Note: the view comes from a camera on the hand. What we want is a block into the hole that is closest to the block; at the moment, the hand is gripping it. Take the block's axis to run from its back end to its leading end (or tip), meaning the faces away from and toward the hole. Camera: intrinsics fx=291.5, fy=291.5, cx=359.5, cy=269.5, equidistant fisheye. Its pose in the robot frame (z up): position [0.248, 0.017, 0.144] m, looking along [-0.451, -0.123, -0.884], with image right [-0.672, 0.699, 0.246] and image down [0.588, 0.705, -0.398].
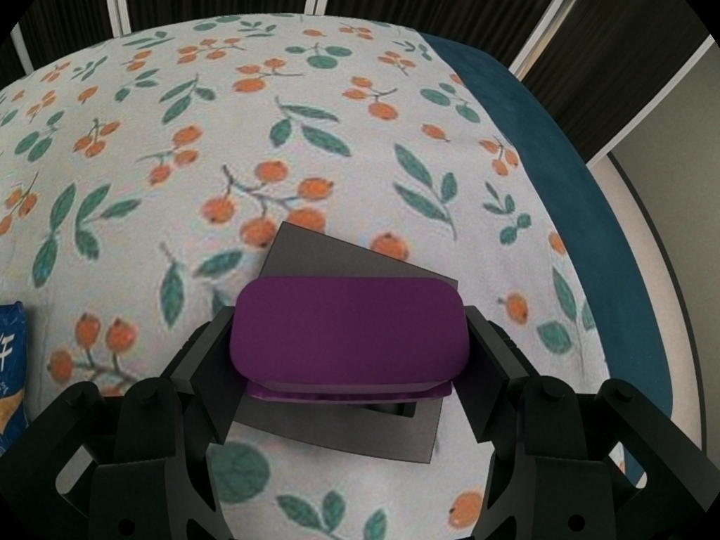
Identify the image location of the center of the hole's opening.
(348, 361)
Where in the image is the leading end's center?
(349, 361)
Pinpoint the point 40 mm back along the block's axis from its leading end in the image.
(350, 328)
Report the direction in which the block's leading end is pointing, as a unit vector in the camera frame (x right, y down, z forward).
[-0.04, 0.49, 0.87]
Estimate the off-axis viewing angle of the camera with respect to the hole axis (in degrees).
13°
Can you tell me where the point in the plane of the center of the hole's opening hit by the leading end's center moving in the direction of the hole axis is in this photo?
(343, 363)
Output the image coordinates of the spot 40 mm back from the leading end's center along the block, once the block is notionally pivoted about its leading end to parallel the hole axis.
(383, 344)
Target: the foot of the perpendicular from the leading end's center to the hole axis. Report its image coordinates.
(354, 359)
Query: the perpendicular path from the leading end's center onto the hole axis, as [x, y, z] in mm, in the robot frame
[-2.0, 0.8, 0.0]
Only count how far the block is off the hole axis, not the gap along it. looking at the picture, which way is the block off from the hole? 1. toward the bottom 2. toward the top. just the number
1
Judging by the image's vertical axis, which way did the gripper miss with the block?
Down
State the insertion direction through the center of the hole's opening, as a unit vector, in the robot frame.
[0.00, 0.00, -1.00]
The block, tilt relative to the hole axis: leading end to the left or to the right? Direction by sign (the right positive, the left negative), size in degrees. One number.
12
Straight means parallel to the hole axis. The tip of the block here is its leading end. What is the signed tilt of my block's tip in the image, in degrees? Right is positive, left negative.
12°
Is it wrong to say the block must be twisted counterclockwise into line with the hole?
Yes
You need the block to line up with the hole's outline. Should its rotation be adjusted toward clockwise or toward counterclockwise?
It should be adjusted toward clockwise.
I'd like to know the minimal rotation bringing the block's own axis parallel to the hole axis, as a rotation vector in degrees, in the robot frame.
[-12, -4, 0]
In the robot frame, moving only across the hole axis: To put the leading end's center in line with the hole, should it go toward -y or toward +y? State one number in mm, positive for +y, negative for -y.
0.8
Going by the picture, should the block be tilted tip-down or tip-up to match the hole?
tip-up
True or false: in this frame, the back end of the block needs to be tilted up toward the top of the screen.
False
